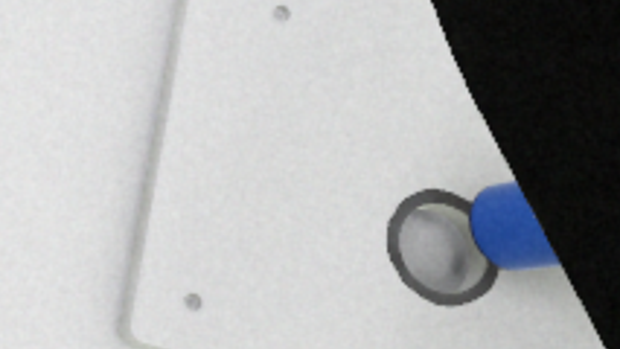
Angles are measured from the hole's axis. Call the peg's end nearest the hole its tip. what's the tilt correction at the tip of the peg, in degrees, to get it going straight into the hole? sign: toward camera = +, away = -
-11°
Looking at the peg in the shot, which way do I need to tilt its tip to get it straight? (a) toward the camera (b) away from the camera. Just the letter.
b
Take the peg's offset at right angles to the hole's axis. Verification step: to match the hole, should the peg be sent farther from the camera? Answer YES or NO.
NO
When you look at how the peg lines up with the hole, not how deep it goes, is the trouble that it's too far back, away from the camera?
Yes
